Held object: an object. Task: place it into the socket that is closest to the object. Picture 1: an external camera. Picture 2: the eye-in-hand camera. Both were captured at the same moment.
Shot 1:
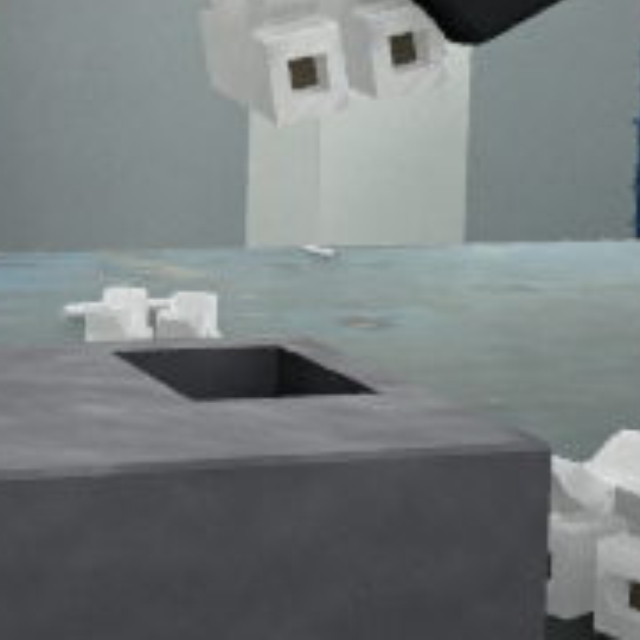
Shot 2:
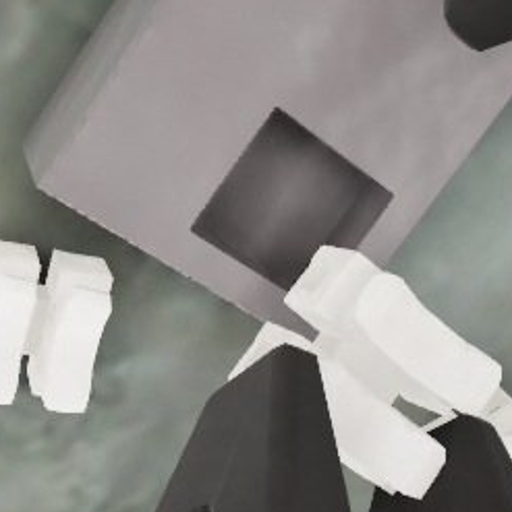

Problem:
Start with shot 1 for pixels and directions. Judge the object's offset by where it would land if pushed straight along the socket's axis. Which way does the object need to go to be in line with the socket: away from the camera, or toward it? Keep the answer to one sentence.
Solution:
It needs to go toward the camera.
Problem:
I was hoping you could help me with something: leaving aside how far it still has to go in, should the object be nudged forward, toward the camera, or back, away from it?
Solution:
forward
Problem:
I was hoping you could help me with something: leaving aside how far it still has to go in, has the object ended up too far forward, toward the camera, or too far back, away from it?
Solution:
back
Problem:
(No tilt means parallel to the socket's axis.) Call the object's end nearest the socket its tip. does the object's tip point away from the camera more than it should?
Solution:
yes
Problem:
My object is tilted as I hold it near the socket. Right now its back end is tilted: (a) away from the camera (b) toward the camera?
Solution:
b
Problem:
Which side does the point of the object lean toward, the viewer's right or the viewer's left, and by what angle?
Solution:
The viewer's right, 11°
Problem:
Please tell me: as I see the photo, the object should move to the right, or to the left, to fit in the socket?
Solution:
To the left
